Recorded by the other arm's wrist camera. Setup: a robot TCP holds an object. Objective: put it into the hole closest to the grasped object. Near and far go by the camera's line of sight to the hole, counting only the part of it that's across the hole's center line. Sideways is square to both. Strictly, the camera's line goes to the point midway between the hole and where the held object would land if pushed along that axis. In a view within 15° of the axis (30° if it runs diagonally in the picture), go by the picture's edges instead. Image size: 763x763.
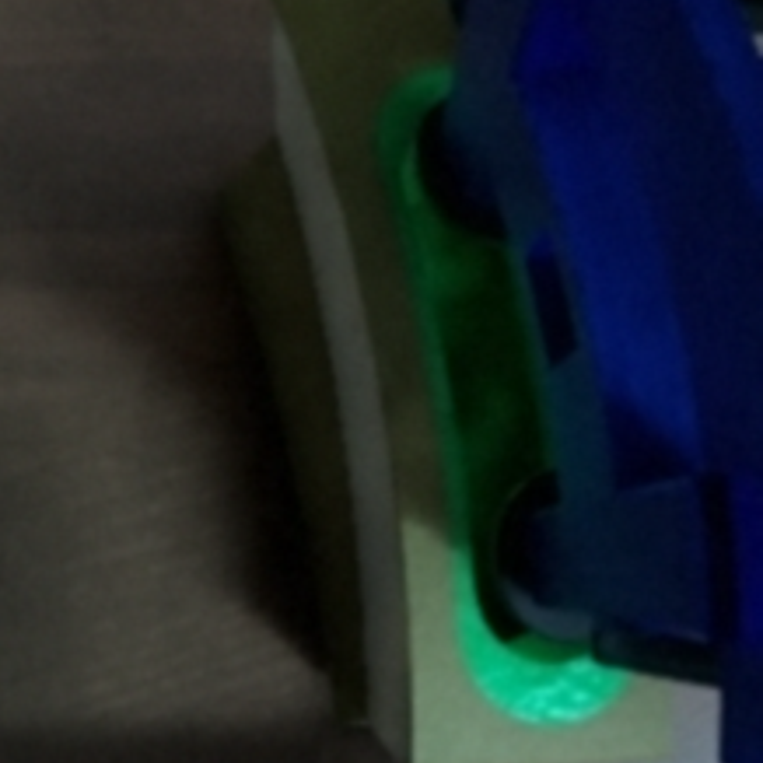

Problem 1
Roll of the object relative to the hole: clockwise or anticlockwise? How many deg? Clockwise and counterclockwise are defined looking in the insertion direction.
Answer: anticlockwise, 0.7°
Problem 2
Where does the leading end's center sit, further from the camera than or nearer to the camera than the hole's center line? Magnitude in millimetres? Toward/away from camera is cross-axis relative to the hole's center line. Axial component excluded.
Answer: further, 1.0 mm
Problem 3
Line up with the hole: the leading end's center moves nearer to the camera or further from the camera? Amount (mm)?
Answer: nearer, 1.0 mm
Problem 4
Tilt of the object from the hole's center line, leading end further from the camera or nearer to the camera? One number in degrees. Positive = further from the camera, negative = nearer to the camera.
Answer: +2.4
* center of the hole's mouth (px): (527, 376)
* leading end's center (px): (533, 357)
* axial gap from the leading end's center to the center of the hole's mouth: 4.0 mm
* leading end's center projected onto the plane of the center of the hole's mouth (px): (526, 363)
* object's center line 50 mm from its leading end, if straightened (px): (661, 249)
